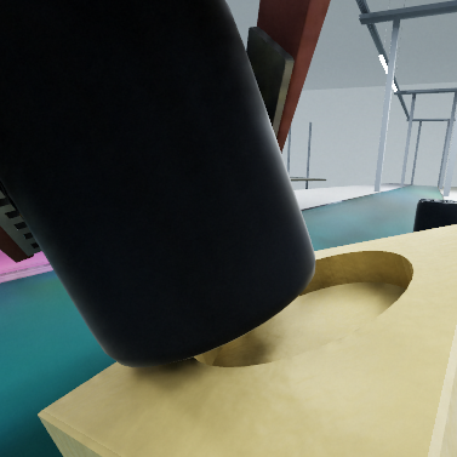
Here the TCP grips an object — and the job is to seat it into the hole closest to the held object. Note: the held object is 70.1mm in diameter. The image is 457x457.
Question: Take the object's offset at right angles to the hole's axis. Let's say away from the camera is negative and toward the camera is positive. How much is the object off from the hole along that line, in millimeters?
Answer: -11 mm
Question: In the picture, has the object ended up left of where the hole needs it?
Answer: Yes
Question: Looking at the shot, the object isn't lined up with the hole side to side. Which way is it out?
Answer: Left
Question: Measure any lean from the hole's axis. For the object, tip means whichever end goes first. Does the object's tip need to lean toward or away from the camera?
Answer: It needs to lean toward the camera.
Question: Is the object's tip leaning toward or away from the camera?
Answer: It's leaning away from the camera.
